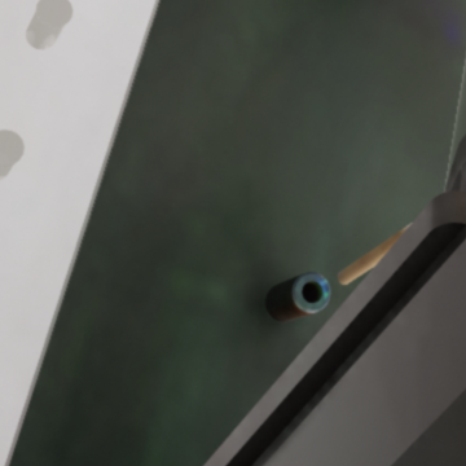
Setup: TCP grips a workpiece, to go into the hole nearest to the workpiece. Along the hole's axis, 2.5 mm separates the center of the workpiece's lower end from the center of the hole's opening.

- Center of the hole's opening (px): [312, 292]
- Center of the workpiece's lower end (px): [343, 278]
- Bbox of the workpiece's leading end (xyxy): [336, 271, 349, 285]
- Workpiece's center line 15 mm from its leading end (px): [387, 248]
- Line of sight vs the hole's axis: 19.8°
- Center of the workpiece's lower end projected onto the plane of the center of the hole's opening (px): [337, 280]
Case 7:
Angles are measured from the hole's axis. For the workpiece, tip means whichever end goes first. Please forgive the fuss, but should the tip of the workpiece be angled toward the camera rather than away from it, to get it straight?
No
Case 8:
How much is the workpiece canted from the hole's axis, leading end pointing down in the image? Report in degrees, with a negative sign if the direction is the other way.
+7.1
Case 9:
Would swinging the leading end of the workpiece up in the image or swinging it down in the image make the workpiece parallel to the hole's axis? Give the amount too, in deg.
Up, 7.1°
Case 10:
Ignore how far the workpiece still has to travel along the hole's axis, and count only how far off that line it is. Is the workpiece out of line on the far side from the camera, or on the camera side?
On the far side from the camera, 4.6 mm.
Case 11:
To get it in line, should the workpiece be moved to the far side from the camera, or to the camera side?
To the camera side, 4.6 mm.
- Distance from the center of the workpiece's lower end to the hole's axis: 4.7 mm
